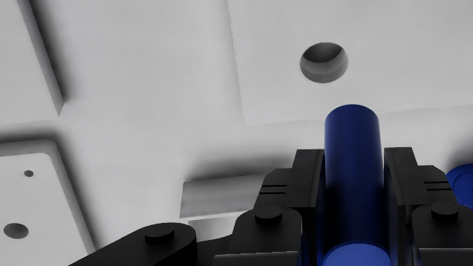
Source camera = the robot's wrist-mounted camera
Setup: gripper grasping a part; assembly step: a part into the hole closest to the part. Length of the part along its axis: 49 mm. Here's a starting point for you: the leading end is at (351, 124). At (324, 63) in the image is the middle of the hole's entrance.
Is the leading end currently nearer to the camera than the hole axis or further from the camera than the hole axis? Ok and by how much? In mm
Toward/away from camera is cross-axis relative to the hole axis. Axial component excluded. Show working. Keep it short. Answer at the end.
Leading end at (351, 124), hole at (324, 63)
Gap along the axis ≈ 41.6 mm
Pushed straight in, it lands at (334, 49)
Its miss has a component of 11.0 px nearer to the camera
Scale that way ≈ 2.37 px/mm
Offset = 11.0 / 2.37 = 4.6 mm
Answer: Nearer, 4.6 mm
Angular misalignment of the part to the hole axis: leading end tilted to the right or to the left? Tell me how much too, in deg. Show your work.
Leading end at (351, 124)
30 mm back along its center line: (355, 201)
If it were straight, that would be at (368, 197)
The difference has a component of 13.9 px to the left
At about 3.89 px/mm, that's 13.9 / 3.89 = 3.6 mm
Its rear end leans asin(3.6 / 30) = 7° that way, so its leading end points to the right
Answer: Right, 7 degrees
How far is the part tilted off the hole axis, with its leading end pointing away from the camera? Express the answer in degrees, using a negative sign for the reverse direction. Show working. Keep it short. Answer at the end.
If it were straight, the part would be seen about 40° from end-on
It's seen about 42° from end-on
Its rear end leans 42 - 40 = 2° further from the camera, so its leading end points nearer to the camera
Answer: -2
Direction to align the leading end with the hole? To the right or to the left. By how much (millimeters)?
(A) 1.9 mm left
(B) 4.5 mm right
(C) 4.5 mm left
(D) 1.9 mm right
C
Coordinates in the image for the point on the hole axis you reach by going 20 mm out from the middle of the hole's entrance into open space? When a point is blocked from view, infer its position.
(331, 96)
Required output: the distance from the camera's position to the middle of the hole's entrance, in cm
21.9 cm
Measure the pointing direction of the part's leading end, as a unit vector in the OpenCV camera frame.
[-0.04, -0.61, 0.79]
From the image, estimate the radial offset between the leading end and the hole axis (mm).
6.5 mm
